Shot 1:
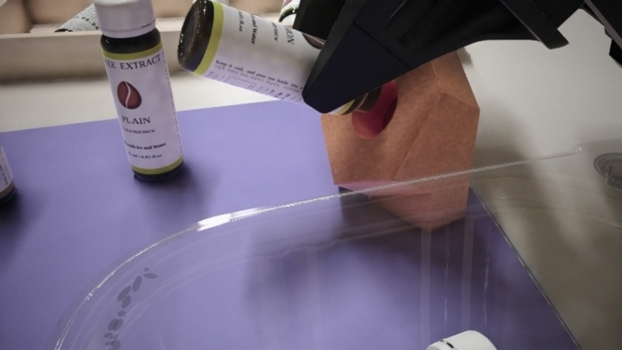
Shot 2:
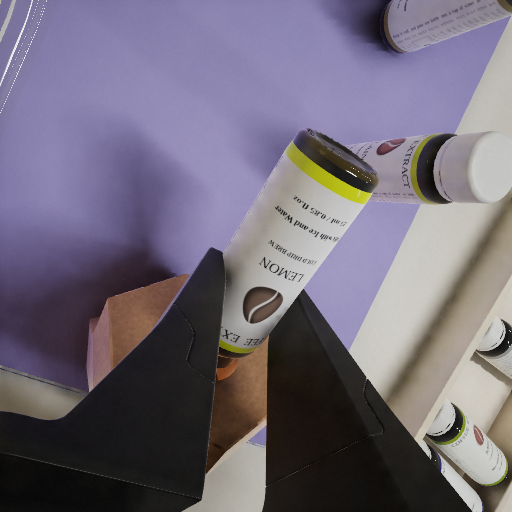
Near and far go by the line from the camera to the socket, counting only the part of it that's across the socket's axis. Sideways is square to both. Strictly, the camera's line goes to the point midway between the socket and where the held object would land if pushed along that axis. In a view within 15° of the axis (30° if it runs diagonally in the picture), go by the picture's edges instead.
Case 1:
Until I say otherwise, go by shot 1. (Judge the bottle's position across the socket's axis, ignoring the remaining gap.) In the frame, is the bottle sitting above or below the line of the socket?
Above
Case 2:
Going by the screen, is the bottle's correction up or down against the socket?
The correction is down on the screen.
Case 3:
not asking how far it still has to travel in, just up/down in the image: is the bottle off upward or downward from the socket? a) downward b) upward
b
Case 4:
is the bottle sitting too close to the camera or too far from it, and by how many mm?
too close to the camera, 1.4 mm
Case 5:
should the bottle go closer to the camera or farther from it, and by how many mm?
farther from the camera, 1.4 mm
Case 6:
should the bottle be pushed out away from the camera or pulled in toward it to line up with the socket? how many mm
pushed out away from the camera, 1.4 mm
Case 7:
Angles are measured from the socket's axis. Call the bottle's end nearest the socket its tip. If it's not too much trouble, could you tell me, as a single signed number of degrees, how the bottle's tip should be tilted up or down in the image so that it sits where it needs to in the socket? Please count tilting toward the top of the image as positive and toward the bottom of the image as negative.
-5°
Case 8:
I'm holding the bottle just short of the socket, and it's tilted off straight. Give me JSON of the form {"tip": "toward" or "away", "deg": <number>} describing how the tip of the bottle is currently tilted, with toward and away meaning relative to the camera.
{"tip": "toward", "deg": 5}
